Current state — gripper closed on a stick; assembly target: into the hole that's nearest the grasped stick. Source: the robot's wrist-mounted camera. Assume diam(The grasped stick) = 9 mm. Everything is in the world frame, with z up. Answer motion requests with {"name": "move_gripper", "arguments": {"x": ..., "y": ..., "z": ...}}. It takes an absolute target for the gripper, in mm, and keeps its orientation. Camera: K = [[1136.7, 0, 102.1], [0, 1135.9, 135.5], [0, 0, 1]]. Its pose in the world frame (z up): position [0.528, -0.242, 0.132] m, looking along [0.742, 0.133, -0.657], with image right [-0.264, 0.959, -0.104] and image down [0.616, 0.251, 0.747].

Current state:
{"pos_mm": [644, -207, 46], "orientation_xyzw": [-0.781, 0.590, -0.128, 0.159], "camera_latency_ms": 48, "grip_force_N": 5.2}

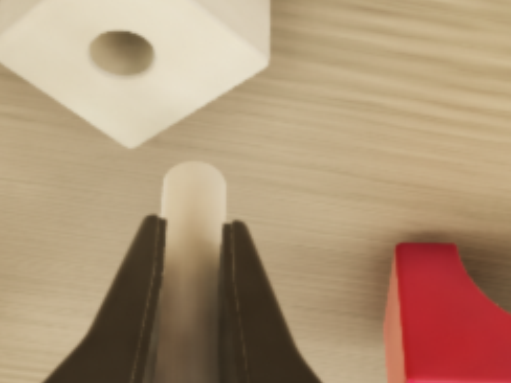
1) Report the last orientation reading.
[-0.781, 0.590, -0.128, 0.159]
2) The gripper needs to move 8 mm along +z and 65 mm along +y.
{"name": "move_gripper", "arguments": {"x": 644, "y": -142, "z": 54}}
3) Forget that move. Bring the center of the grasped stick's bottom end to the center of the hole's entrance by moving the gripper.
{"name": "move_gripper", "arguments": {"x": 633, "y": -222, "z": 36}}
